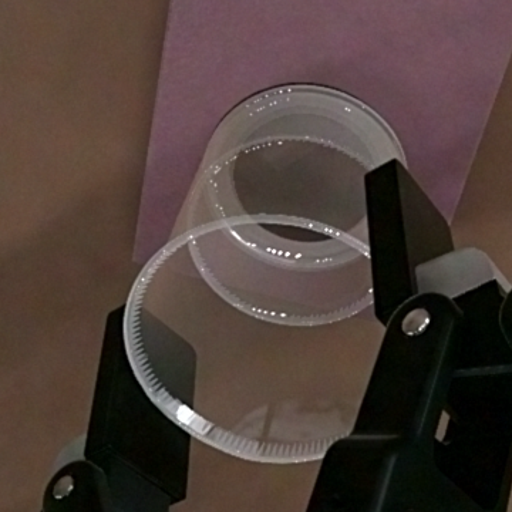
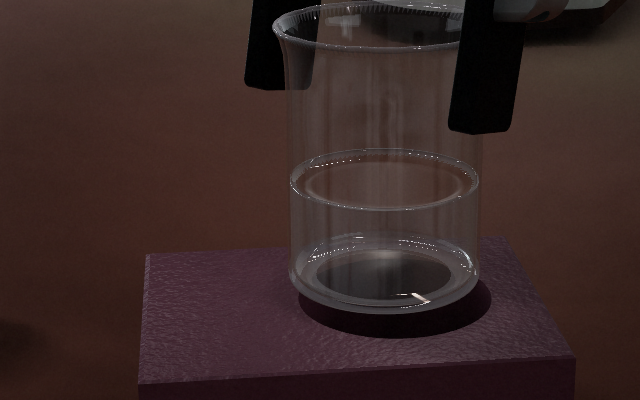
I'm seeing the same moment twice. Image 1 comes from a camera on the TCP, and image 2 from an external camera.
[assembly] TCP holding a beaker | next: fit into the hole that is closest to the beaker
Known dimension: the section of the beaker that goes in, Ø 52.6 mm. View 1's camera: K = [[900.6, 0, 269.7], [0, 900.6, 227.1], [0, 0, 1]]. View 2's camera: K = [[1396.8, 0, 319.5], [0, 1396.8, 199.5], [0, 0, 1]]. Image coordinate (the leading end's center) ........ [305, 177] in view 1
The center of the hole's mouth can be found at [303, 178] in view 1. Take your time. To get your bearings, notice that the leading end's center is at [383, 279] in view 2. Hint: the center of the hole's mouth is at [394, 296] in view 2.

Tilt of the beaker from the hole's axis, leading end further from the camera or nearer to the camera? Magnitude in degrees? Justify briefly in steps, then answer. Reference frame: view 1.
If it were straight, the beaker would be seen about 27° from end-on
It's seen about 28° from end-on
Its rear end leans 28 - 27 = 1° further from the camera, so its leading end points nearer to the camera
Final answer: 1 degree nearer
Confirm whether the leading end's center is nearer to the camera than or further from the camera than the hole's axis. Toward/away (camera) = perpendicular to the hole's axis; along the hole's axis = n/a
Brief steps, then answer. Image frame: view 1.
View 1: leading end at [305, 177], hole at [303, 178]
View 2: leading end at [383, 279], hole at [394, 296]
Let g be the gap along the axis, d the offset away from view 1's camera, and s the offset to the right in view 1
s ≈ 0.4 mm
In view 1 it looks -0.3 mm out along the axis: 0.46 g + 0.89 d = -0.3
In view 2 it looks 4.7 mm out along the axis: 0.91 g + 0.07 d + 0.41 s = 4.7
Solving: g = 5.2 mm, d = -3.0 mm
Final answer: nearer
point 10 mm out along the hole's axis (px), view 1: [299, 195]
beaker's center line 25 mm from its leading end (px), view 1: [296, 225]
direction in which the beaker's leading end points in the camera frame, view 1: [0.12, -0.51, 0.85]
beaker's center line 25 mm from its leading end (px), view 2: [384, 193]
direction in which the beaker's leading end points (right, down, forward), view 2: [0.01, 0.94, 0.33]
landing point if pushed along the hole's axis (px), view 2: [383, 296]
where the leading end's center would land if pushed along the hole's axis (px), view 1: [307, 168]
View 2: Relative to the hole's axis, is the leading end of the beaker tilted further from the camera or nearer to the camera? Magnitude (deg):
1 degree nearer
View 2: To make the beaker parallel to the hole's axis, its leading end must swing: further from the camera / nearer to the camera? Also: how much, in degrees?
1 degree further
